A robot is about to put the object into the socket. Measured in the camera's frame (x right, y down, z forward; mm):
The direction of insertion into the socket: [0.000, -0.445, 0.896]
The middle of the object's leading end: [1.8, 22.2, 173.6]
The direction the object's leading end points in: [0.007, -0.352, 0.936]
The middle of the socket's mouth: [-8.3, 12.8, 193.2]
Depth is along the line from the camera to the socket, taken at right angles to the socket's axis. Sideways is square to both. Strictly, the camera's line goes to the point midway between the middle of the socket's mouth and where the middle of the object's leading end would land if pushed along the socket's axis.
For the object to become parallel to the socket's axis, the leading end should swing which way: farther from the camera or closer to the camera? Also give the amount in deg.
6° closer
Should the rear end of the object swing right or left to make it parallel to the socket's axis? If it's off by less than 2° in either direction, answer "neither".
neither
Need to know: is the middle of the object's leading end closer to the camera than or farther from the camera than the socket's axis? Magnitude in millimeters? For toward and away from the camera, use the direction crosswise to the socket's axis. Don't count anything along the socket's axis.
1 mm closer
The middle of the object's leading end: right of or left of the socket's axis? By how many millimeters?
10 mm right
